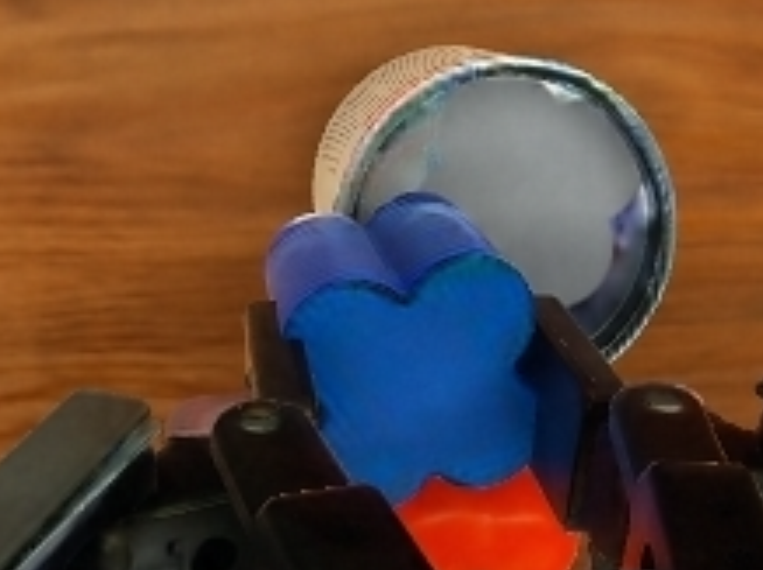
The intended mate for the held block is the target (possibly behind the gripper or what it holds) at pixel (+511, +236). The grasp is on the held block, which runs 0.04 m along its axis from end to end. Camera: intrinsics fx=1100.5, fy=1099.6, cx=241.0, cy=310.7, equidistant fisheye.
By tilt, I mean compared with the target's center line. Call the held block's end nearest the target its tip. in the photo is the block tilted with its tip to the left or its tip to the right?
left

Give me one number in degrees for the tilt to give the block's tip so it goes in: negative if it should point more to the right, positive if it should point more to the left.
-2°

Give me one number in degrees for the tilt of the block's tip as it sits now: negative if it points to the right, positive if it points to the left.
+2°

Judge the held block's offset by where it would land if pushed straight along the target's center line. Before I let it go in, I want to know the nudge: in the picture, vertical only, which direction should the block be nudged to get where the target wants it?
Up

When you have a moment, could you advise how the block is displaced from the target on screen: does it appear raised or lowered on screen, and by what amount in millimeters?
Lowered, 11.3 mm

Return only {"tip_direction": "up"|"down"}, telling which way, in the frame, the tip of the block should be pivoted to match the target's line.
{"tip_direction": "down"}

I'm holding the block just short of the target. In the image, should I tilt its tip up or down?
Down

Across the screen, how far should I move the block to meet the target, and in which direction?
24.3 mm to the right

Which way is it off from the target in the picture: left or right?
Left

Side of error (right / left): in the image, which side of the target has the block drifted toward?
Left
